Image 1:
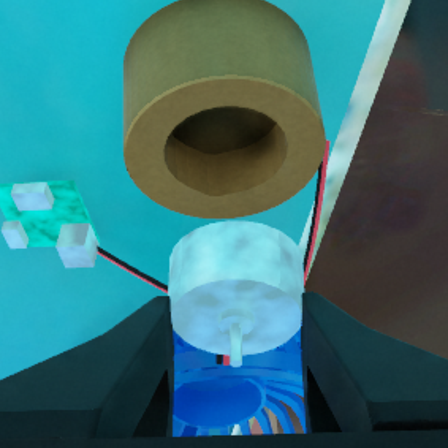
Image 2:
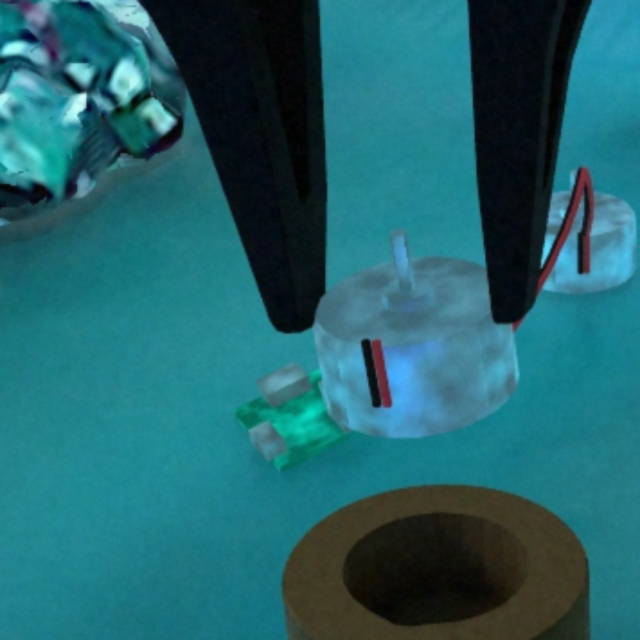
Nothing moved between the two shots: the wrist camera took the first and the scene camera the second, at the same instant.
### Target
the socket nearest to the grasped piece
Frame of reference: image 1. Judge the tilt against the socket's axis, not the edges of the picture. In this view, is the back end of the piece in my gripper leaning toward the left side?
Yes
